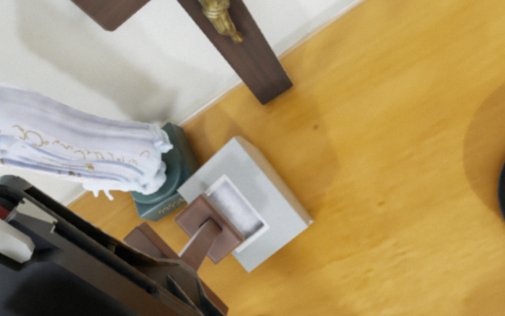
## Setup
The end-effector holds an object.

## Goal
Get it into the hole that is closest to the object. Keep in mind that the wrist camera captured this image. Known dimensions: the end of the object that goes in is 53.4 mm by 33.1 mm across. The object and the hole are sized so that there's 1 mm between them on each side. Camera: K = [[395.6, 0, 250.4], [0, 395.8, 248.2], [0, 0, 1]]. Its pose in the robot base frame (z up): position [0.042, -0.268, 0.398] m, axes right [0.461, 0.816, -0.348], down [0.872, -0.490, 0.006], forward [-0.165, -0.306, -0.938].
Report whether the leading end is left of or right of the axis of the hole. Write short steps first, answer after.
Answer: Leading end at (211, 226), hole at (231, 214)
Gap along the axis ≈ 25.8 mm
Pushed straight in, it lands at (218, 220)
Its miss has a component of 12.9 px left
Scale that way ≈ 1.05 px/mm
Offset = 12.9 / 1.05 = 12.3 mm
Final answer: left
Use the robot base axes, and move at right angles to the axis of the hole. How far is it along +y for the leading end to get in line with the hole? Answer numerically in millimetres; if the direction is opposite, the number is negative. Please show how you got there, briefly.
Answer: Move right ≈ 12.3 mm, along [0.53, 0.83, -0.18]
Move down in the image ≈ -5.8 mm, along [0.78, -0.56, -0.27]
y: 12.3 × 0.83 + -5.8 × -0.56 = 13.5 mm
Final answer: +13.5
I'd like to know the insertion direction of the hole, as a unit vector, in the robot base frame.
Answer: [-0.33, 0.00, -0.95]
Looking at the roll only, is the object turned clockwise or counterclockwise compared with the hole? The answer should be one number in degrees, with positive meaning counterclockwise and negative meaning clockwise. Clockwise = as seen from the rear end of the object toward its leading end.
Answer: +1
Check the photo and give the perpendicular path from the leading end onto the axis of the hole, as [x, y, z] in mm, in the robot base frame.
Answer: [1.9, 13.4, -0.7]
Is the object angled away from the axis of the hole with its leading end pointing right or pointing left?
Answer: left
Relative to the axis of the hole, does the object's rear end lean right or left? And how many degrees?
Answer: 5° right
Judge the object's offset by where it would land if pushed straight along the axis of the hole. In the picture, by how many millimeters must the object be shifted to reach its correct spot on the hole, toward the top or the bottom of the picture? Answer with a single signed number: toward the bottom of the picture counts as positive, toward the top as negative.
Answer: -5.8 mm
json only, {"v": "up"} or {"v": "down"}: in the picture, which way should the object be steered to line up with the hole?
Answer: {"v": "up"}
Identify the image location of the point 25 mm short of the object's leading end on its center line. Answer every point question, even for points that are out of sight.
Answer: (205, 234)
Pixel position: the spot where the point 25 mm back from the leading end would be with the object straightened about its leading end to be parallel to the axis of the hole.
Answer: (202, 234)
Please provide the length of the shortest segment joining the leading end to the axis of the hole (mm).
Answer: 13.6
